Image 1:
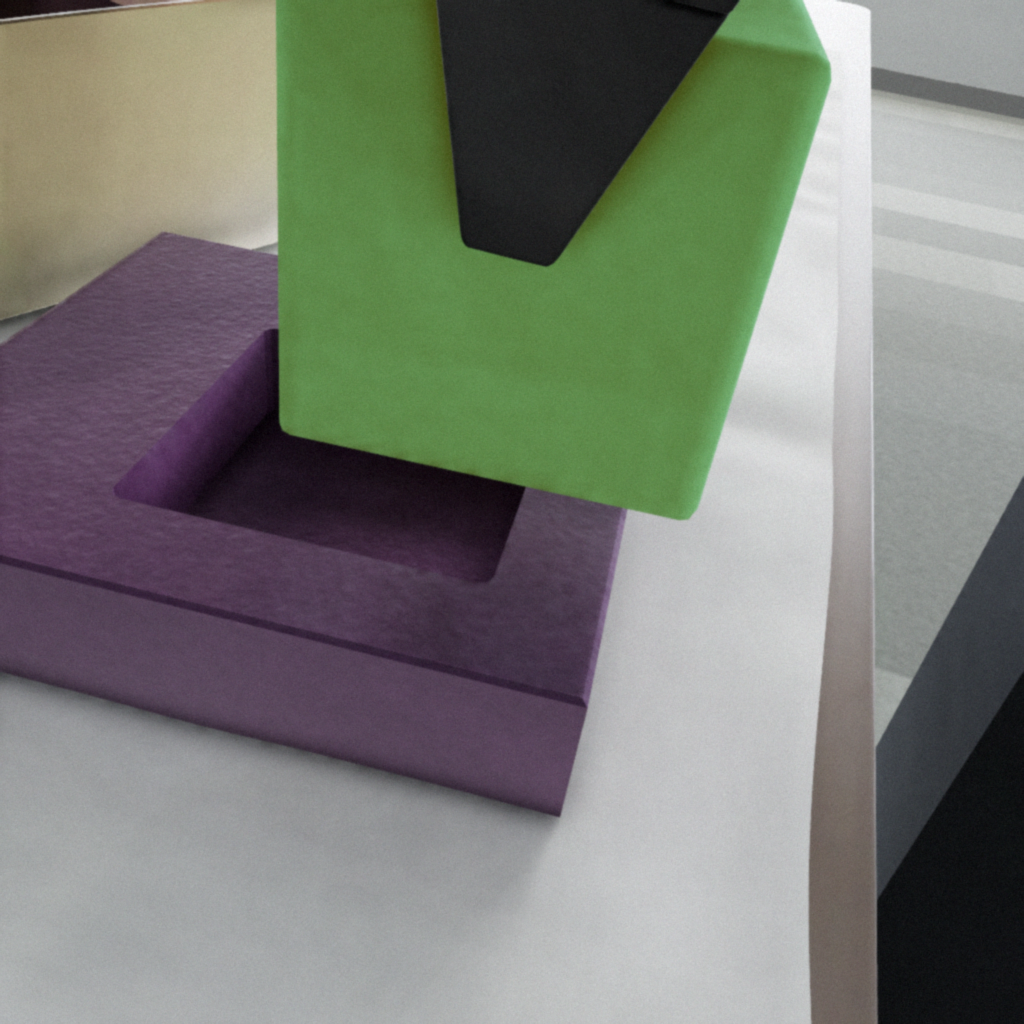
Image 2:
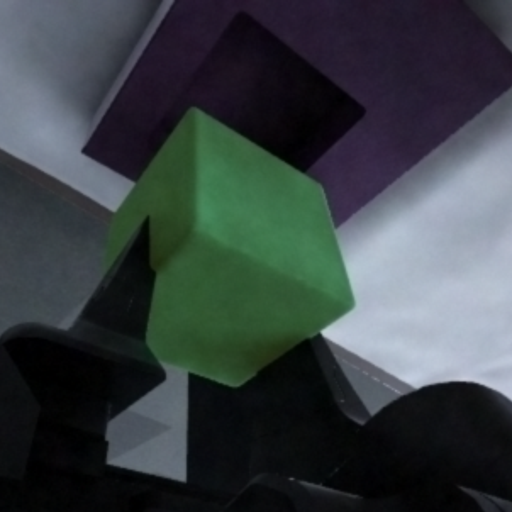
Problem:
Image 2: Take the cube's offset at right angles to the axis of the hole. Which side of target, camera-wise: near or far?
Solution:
Far.
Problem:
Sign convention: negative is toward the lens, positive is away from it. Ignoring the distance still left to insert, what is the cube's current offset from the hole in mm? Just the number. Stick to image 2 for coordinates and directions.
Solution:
19.7
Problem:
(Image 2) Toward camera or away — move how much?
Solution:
19.7 mm toward the camera.
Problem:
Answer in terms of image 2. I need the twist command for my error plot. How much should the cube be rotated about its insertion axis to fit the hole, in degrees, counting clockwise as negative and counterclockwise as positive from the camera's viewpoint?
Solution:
-2°
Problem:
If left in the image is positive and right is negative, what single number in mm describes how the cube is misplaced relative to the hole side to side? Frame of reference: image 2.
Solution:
+17.1 mm
